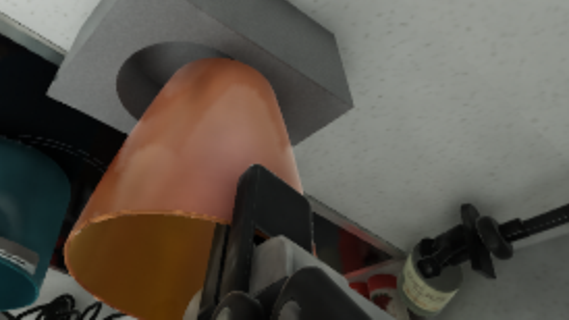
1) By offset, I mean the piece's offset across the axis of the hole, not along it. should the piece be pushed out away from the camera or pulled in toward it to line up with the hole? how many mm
pushed out away from the camera, 3.0 mm

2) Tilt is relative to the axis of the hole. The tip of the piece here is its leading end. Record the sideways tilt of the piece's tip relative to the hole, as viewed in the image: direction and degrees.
Right, 4.5°

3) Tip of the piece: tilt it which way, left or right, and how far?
4.5° to the left

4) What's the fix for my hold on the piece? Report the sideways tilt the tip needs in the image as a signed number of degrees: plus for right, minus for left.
-4.5°

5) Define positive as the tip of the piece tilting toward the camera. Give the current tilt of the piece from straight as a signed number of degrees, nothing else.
-1.7

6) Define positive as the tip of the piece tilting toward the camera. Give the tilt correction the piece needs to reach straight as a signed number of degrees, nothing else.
1.7

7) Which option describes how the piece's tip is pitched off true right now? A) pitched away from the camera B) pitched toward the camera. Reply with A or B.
A

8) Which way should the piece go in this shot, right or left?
It should go left.

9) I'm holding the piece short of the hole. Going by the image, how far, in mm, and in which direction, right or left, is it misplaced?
17.0 mm, right
